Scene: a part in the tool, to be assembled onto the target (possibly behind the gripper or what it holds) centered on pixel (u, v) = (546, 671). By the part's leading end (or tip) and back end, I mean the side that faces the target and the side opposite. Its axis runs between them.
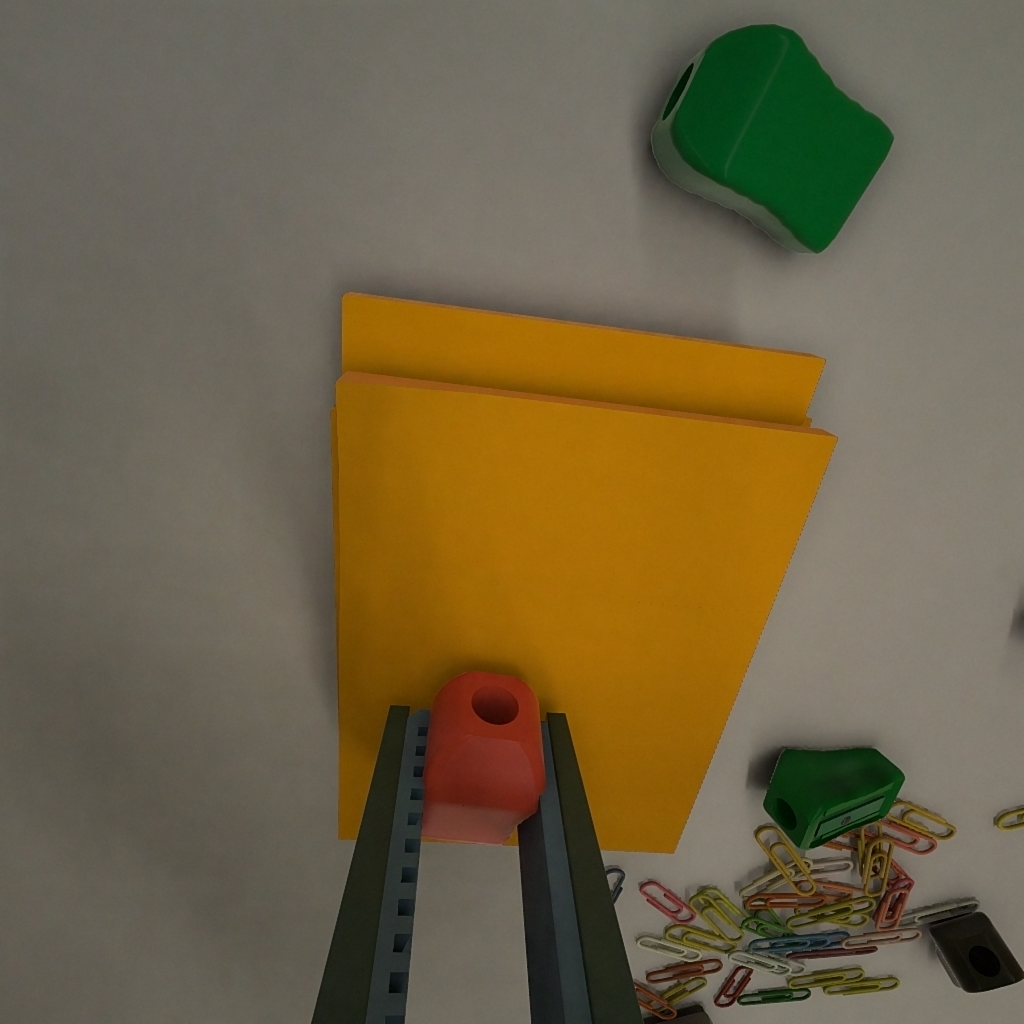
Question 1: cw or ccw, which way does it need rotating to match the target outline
ccw
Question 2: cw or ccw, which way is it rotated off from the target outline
cw
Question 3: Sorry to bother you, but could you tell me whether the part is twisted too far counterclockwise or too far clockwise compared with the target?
Clockwise
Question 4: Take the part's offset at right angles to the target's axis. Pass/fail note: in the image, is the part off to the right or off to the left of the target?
Off to the left
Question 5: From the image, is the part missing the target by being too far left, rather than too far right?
Yes
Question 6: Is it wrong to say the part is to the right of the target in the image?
Yes
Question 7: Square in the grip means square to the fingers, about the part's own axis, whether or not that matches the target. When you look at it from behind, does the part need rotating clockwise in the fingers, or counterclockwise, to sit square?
counterclockwise
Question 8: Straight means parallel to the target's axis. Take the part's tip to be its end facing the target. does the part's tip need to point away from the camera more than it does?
yes
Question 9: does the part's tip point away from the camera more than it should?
no
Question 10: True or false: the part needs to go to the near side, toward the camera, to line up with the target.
True
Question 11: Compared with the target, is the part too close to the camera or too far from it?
Too far
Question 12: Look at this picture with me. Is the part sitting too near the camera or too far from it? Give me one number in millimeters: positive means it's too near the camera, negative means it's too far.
-12 mm
